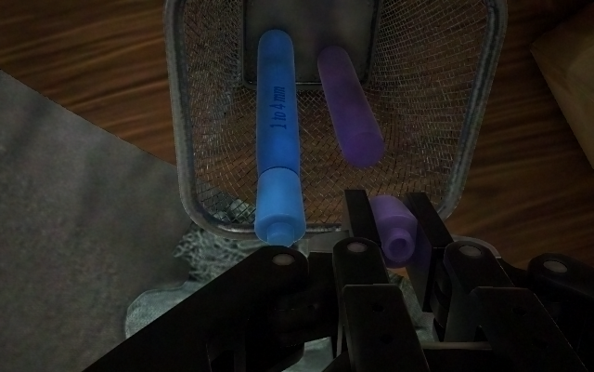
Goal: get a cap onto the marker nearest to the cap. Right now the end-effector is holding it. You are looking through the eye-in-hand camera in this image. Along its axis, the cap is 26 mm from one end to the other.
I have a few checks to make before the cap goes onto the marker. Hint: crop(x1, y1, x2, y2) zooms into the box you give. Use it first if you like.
crop(250, 90, 500, 340)
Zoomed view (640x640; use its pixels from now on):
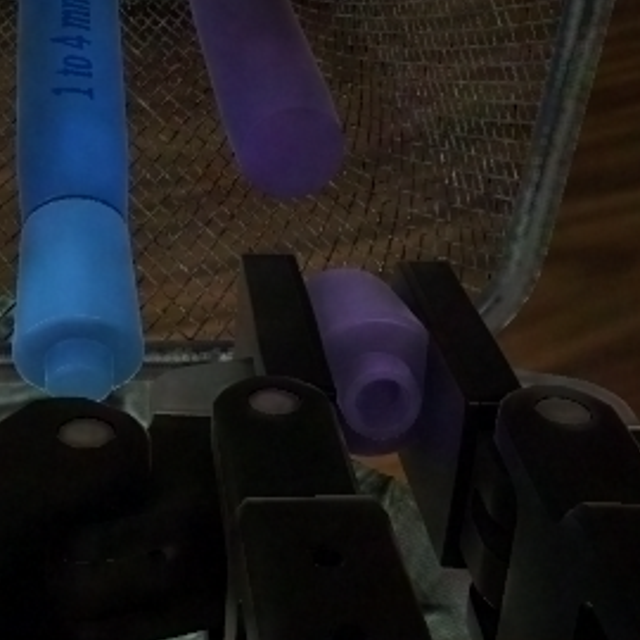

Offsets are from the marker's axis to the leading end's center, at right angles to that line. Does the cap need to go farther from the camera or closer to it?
Closer to the camera, by 9.2 mm.

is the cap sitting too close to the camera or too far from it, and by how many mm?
too far from the camera, 9.2 mm

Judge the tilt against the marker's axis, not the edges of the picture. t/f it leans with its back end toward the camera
true

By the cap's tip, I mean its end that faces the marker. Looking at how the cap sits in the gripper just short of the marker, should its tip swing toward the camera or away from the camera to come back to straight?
Its tip should swing 17.0° toward the camera.

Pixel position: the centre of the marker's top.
(292, 154)

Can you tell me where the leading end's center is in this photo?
(340, 323)

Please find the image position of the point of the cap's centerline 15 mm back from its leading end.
(362, 367)

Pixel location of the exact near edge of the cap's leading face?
(322, 268)

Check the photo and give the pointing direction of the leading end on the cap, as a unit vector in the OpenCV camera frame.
[-0.01, -0.30, 0.95]

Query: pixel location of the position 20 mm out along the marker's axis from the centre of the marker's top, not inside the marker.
(316, 231)

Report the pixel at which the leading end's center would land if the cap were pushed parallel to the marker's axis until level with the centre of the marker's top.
(304, 204)

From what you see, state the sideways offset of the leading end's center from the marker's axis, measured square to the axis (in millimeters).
9.2 mm
